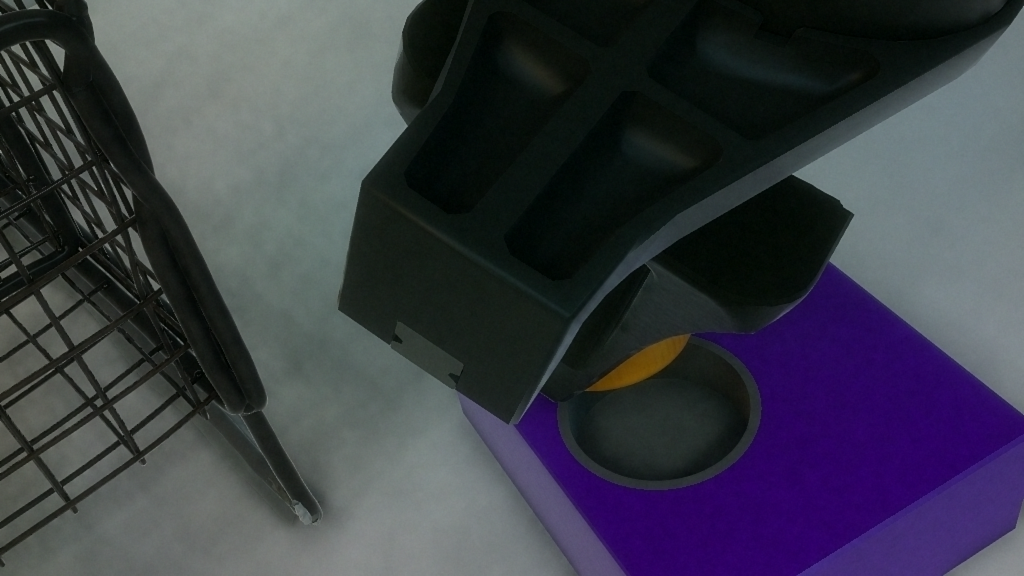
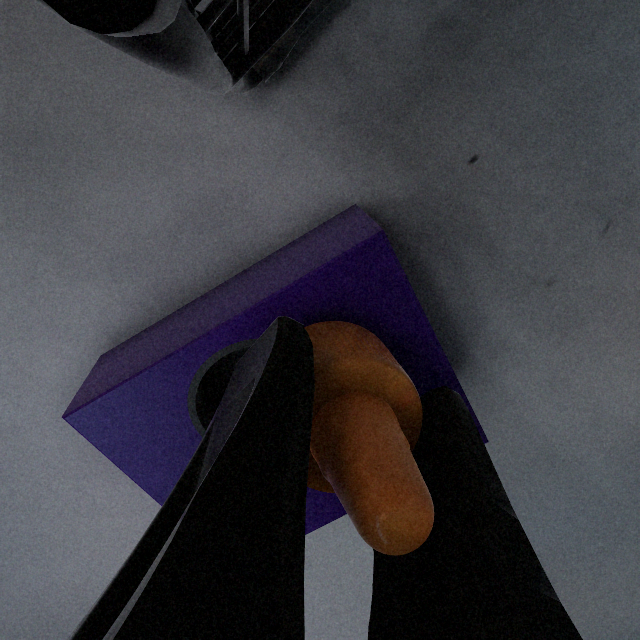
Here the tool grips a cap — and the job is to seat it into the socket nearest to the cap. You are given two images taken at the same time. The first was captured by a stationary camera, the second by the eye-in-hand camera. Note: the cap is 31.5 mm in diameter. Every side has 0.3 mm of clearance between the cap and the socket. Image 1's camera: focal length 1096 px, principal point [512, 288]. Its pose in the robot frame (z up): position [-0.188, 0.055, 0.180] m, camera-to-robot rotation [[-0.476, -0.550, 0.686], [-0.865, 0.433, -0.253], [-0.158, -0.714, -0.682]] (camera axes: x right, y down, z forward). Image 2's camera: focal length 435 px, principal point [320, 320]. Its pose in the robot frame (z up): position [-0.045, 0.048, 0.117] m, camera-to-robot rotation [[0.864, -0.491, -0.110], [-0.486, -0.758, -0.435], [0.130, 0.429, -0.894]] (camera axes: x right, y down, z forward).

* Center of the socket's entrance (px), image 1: [657, 406]
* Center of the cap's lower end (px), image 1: [609, 331]
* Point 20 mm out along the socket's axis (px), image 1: [649, 328]
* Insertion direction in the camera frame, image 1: [0.16, 0.71, 0.68]
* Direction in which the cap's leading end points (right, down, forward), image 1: [0.27, 0.75, 0.60]
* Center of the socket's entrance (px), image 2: [263, 403]
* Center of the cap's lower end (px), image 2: [328, 384]
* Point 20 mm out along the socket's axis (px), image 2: [264, 462]
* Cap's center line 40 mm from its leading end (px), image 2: [390, 506]
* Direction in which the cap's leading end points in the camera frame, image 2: [-0.21, -0.31, 0.93]
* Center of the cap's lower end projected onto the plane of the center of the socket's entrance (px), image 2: [325, 373]
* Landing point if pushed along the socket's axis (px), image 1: [612, 347]
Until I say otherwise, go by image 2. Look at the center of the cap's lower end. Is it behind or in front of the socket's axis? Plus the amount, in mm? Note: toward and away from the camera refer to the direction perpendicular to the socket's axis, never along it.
In front, 6 mm
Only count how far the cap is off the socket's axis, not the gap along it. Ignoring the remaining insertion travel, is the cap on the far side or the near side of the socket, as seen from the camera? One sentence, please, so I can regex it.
It is on the near side.
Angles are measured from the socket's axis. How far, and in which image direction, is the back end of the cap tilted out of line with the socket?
5° to the right
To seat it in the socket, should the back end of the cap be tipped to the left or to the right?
left
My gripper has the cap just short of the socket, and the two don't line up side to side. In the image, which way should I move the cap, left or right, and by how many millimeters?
Left, 16 mm
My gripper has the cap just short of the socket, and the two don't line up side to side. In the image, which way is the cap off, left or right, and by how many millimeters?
Right, 16 mm
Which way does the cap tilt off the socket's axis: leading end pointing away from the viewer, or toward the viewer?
Away
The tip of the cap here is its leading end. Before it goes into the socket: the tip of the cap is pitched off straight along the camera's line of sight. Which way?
Away from the lens
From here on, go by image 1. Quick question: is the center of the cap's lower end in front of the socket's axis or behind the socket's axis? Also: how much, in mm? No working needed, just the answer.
Behind, 15 mm
